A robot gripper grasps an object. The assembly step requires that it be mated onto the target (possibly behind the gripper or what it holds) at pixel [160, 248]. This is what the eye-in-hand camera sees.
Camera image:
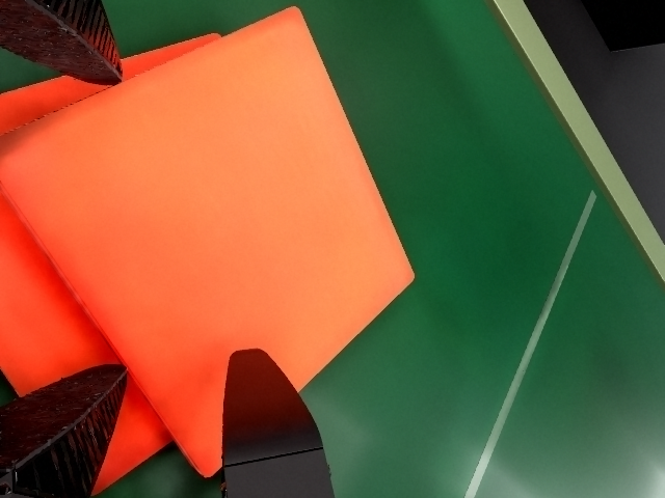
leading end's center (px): (239, 232)
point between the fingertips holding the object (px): (138, 226)
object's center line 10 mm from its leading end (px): (251, 232)
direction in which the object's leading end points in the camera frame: [-0.62, -0.06, 0.78]
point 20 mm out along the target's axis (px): (179, 245)
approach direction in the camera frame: [-0.60, 0.05, 0.80]
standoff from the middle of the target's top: 11 mm
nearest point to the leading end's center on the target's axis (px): (170, 247)
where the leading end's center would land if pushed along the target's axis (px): (227, 234)
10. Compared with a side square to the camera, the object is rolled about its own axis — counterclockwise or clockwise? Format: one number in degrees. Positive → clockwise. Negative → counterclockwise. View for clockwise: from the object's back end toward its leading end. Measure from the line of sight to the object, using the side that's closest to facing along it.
-35.6
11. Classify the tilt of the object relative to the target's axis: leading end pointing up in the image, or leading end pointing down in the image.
up
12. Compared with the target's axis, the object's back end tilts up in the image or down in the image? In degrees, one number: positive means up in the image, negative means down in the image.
-6.6
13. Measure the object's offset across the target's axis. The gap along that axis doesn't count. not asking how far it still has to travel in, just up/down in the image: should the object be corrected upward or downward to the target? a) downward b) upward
a
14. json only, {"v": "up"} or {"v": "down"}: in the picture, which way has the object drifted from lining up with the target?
{"v": "up"}
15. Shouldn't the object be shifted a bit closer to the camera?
Yes
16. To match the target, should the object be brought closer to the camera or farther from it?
Closer
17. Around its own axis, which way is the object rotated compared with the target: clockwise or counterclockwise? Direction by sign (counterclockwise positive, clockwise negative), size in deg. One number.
6.7
